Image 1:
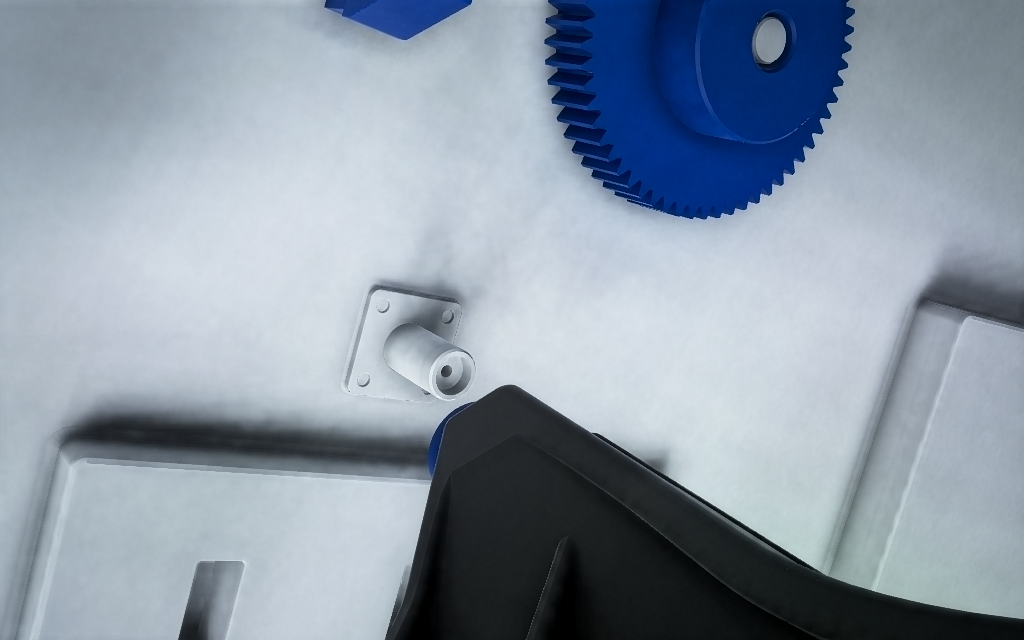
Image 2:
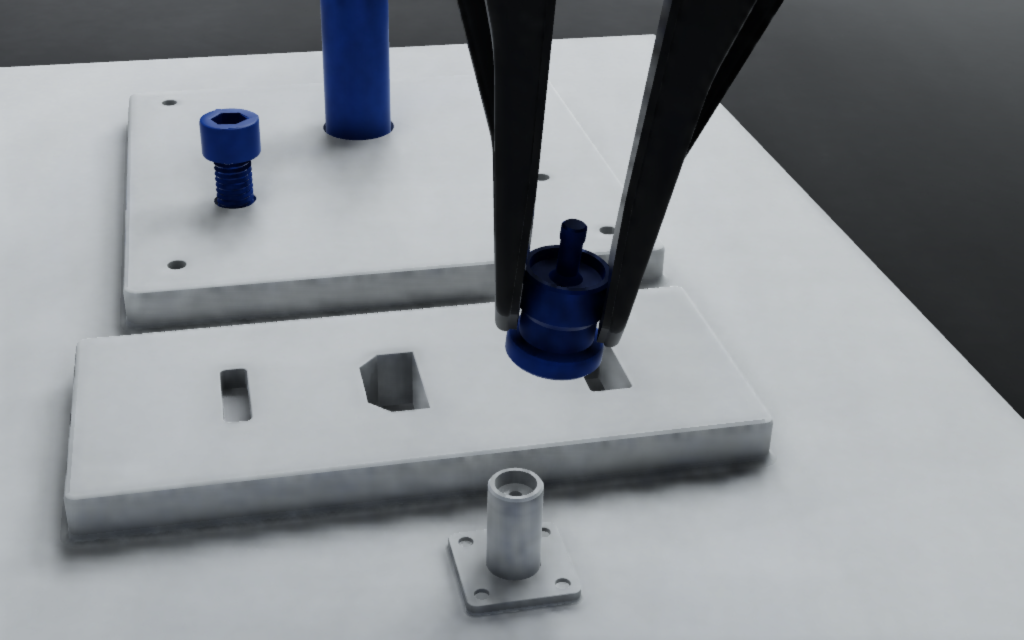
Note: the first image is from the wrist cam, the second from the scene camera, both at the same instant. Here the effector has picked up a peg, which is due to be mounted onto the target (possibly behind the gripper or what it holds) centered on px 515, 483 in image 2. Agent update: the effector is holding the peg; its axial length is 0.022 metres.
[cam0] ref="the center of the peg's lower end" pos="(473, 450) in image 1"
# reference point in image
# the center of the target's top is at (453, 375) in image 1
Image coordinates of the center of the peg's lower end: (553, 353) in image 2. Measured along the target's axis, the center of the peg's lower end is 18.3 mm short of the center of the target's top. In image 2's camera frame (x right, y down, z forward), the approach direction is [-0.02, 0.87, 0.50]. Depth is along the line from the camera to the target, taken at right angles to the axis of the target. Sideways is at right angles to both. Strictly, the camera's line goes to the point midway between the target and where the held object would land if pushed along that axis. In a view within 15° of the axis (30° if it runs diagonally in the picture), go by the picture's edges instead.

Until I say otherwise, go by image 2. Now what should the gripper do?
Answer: Tilt the peg's rear end 5.7° left and 3.0° farther from the camera, pivoting on its leading end. Move the peg 4.7 mm left and 7.2 mm closer to the camera. Then slide it straight on.
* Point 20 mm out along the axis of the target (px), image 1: (528, 419)
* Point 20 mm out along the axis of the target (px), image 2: (519, 368)
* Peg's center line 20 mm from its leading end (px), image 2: (573, 234)
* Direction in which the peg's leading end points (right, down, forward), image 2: [-0.12, 0.83, 0.54]
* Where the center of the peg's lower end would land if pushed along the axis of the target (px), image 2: (548, 456)
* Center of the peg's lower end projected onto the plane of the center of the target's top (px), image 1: (408, 407)
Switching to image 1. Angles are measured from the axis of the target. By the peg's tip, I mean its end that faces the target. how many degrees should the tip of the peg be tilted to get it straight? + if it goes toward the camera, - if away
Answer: +6.0°
